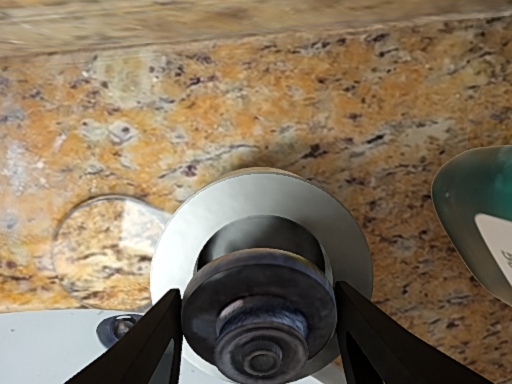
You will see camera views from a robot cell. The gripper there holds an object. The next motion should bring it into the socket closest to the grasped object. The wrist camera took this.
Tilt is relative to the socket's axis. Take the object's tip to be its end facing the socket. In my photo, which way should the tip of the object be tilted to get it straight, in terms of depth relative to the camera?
Away from the camera
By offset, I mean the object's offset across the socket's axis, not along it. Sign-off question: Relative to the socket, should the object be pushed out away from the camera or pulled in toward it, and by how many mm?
In toward the camera, 3.9 mm
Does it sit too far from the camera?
Yes.
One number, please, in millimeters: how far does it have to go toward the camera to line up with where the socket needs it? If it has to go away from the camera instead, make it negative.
+3.9 mm
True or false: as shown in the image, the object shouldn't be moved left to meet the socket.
True
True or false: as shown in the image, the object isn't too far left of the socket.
False
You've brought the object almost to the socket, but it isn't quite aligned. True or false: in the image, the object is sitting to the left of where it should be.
True
